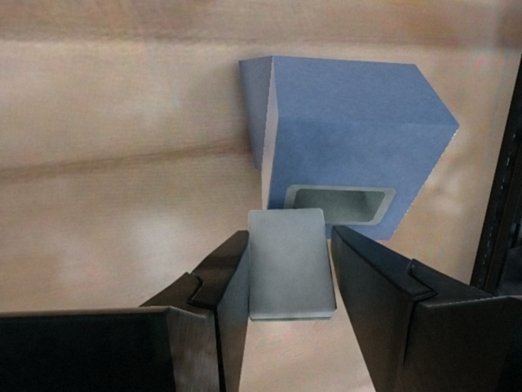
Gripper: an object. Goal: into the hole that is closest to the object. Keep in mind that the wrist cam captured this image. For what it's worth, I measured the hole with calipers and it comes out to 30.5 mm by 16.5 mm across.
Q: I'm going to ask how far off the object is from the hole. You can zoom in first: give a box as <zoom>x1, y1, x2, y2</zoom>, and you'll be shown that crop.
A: <zoom>120, 82, 430, 392</zoom>
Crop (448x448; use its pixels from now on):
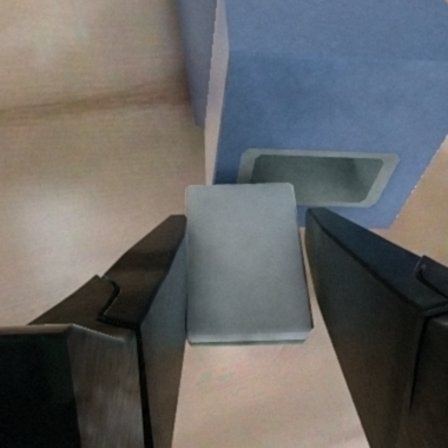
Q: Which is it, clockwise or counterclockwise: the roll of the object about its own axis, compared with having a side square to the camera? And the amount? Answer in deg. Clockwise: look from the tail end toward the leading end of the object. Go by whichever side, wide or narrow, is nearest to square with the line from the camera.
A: clockwise, 4°
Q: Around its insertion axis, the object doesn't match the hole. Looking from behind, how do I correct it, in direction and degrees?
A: Clockwise by 5°
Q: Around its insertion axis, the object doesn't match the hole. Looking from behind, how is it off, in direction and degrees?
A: Counter-clockwise by 5°
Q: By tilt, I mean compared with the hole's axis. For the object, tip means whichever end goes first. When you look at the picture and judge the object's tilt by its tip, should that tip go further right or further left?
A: The tip should go further left.
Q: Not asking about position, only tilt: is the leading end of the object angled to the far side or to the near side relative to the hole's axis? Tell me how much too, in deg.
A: near side, 8°
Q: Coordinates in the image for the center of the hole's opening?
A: (313, 179)
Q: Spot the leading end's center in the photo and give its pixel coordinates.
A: (238, 194)
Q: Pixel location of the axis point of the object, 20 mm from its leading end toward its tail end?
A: (243, 273)
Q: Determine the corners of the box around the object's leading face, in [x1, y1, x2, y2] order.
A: [184, 180, 293, 206]
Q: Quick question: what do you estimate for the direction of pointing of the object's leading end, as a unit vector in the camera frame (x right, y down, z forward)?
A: [-0.02, -0.83, 0.56]
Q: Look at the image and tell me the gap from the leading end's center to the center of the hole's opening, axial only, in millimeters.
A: 3 mm
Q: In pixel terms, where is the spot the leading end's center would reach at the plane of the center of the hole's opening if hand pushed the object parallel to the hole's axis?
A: (237, 185)
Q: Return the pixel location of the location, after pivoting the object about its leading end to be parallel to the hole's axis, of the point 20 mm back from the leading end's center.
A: (244, 267)
